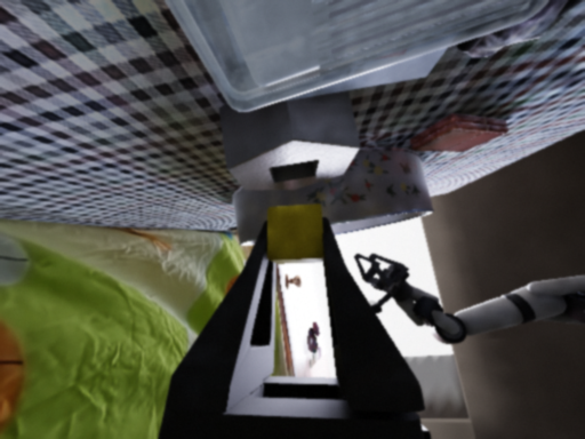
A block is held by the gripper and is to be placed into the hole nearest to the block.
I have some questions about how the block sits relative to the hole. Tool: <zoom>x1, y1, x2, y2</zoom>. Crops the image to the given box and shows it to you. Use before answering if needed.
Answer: <zoom>200, 80, 380, 260</zoom>
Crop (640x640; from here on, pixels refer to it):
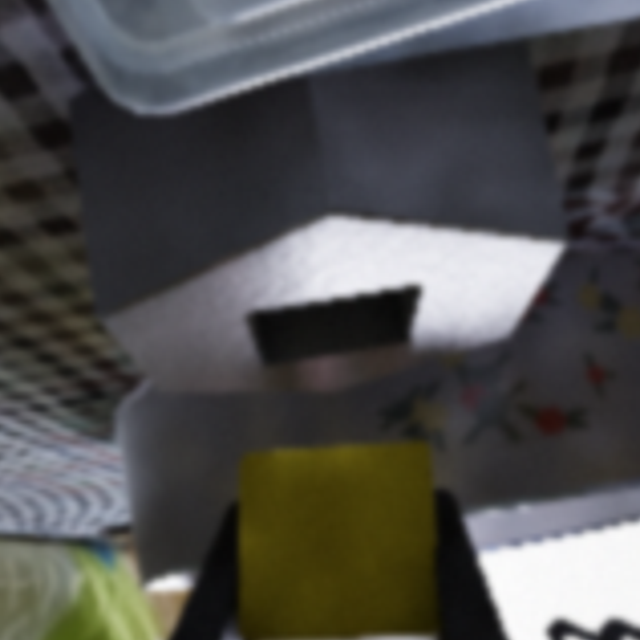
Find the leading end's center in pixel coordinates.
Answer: [342, 472]
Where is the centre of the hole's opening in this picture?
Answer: [334, 329]
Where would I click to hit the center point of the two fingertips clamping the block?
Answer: [343, 510]
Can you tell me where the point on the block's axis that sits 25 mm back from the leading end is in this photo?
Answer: [348, 633]
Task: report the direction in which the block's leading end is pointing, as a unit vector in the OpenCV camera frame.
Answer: [-0.03, -0.96, 0.27]
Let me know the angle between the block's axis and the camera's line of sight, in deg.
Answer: 72 deg
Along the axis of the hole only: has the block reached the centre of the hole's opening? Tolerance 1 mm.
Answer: No
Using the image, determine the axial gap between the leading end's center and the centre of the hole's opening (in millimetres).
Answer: 29.6 mm
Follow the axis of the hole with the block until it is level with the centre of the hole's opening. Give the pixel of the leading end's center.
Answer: [312, 293]
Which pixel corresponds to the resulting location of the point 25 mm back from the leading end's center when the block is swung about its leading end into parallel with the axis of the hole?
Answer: [368, 632]
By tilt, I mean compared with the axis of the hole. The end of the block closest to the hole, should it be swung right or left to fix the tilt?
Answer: It should be swung left.
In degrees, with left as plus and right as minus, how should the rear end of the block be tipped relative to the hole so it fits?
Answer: -7°
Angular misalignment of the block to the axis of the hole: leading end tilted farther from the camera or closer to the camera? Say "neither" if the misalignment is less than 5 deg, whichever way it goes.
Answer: Farther
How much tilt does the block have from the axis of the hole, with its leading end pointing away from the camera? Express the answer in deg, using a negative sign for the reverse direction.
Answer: 9
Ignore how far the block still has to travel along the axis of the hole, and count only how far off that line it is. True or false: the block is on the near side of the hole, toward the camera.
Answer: True
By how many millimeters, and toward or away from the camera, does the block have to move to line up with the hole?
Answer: 18.4 mm away from the camera.
